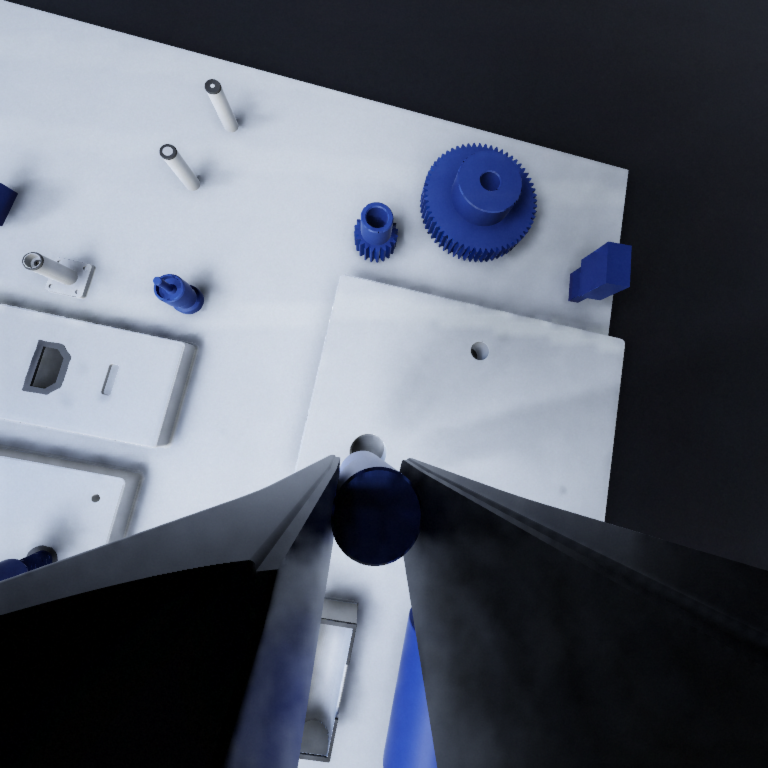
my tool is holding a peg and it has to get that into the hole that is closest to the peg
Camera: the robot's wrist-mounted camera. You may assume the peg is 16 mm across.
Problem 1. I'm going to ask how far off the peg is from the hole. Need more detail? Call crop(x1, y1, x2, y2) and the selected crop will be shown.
crop(250, 420, 440, 610)
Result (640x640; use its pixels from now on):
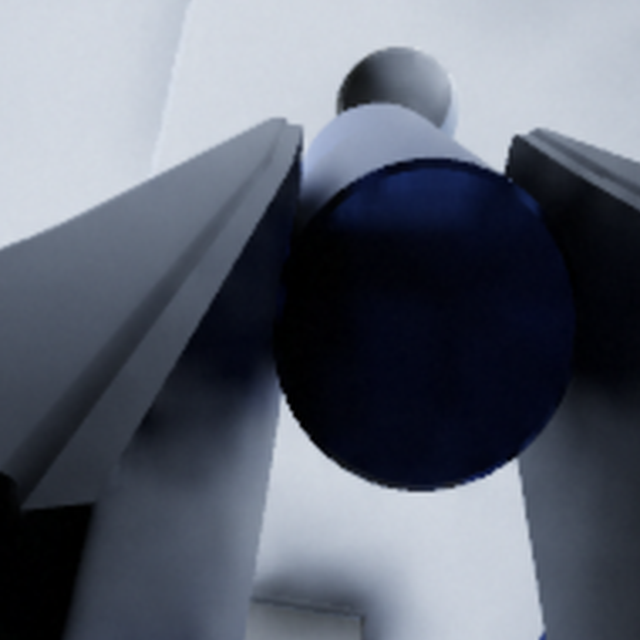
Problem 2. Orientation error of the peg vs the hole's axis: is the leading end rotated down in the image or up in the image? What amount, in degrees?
Down, 5 deg
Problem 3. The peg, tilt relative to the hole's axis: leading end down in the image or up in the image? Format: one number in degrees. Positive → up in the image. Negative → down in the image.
-5
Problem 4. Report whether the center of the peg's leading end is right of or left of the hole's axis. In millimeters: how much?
Left, 3 mm
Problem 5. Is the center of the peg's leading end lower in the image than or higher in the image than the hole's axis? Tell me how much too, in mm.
Lower, 3 mm
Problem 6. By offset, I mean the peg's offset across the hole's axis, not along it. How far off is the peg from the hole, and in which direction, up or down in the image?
3 mm down
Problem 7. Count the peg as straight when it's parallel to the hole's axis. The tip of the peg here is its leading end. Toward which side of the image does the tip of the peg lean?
Left
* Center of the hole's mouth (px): (398, 109)
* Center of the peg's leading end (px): (377, 183)
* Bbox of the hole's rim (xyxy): [336, 46, 459, 171]
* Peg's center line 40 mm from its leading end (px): (414, 278)
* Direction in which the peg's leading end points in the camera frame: [-0.13, 0.18, 0.97]
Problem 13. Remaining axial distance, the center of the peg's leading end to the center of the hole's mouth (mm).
Can't tell exactly when looking along the axis: roughly 22 to 36 mm. A look from the side would settle it.
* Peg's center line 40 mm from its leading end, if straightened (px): (374, 344)
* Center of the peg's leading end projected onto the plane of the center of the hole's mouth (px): (378, 128)
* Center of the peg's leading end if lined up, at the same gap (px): (403, 157)
